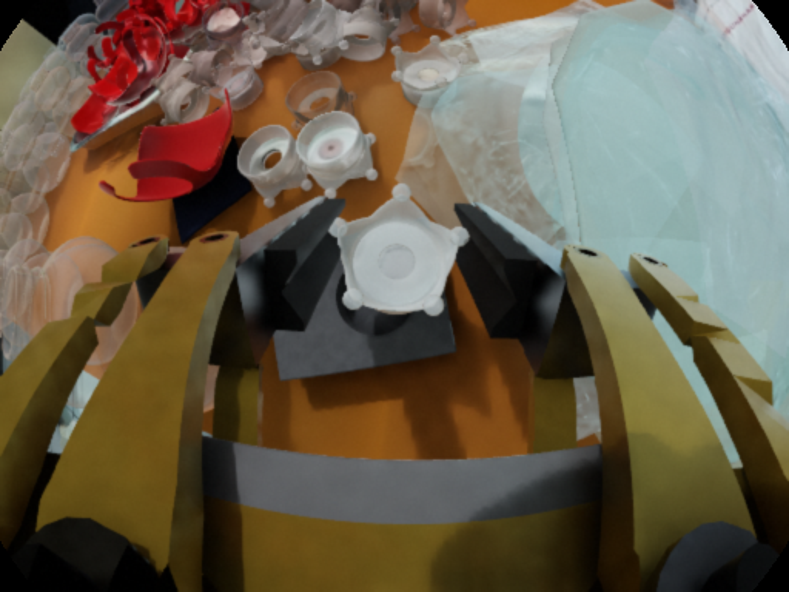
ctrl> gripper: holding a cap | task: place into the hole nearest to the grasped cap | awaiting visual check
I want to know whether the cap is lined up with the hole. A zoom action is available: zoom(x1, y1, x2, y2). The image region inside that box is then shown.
zoom(320, 170, 540, 390)
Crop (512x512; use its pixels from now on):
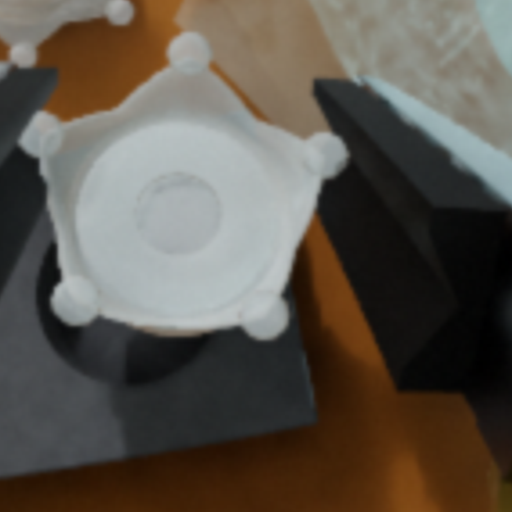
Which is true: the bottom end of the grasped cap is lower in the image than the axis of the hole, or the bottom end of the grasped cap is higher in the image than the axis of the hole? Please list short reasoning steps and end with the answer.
Leading end at [177, 237], hole at [126, 290]
Gap along the axis ≈ 10.6 mm
Pushed straight in, it lands at [185, 248]
Its miss has a component of 40.4 px up in the image
Scale that way ≈ 4.78 px/mm
Offset = 40.4 / 4.78 = 8.5 mm
Final answer: higher
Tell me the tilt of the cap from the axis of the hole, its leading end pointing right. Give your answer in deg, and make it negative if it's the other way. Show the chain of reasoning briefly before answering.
Leading end at [177, 237]
30 mm back along its center line: [179, 183]
If it were straight, that would be at [147, 196]
The difference has a component of 32.3 px right
At about 6.48 px/mm, that's 32.3 / 6.48 = 5.0 mm
Its back end leans asin(5.0 / 30) = 10° that way, so its leading end points left
Final answer: -10
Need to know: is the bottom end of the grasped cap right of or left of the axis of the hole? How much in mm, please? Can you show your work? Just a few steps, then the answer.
Leading end at [177, 237], hole at [126, 290]
Gap along the axis ≈ 10.6 mm
Pushed straight in, it lands at [185, 248]
Its miss has a component of 58.5 px right
Scale that way ≈ 4.8 px/mm
Offset = 58.5 / 4.8 = 12.2 mm
Final answer: right, 12.2 mm
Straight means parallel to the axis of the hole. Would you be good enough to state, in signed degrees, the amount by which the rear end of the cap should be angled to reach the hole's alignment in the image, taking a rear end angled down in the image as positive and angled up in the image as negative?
+4°
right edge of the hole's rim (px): [222, 288]
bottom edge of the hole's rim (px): [126, 386]
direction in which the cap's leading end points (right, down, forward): [-0.01, 0.21, 0.98]
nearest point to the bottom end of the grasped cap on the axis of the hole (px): [114, 282]
